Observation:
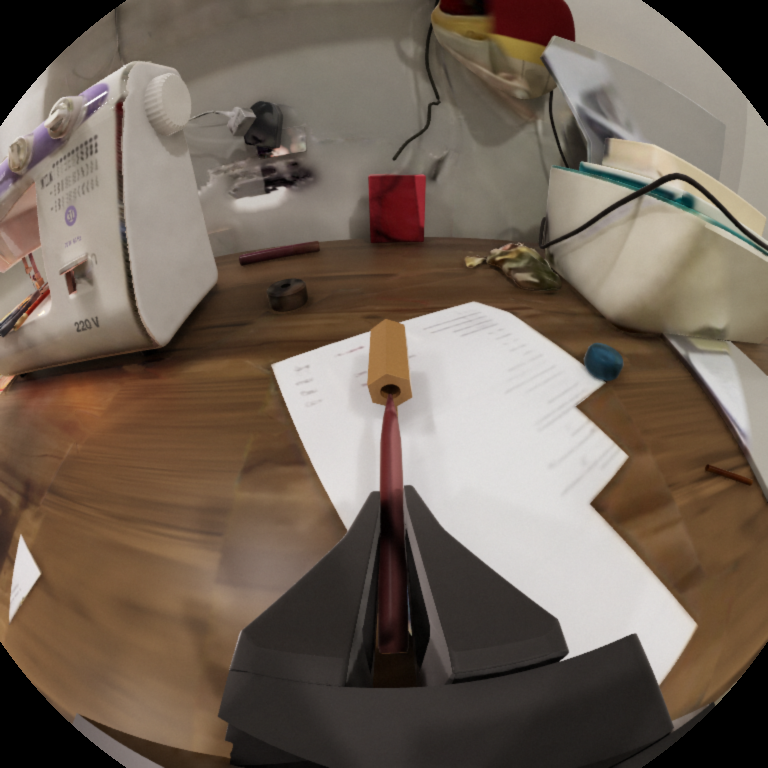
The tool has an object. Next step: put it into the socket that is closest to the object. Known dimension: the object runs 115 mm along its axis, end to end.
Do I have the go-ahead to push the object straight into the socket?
Yes. It's lined up and straight, so push it straight in.
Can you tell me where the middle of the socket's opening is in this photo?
(390, 391)
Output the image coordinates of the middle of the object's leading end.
(389, 394)
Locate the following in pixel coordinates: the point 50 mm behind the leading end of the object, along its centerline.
(391, 482)
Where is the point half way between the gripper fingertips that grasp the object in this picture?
(391, 501)
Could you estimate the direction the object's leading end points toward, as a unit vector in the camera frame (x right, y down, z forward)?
[0.00, -0.67, 0.74]
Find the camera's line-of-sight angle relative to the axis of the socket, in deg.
43°
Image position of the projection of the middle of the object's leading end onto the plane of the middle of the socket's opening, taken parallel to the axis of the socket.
(389, 391)
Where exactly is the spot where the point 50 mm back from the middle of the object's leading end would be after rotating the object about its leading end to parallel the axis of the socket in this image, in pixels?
(391, 481)
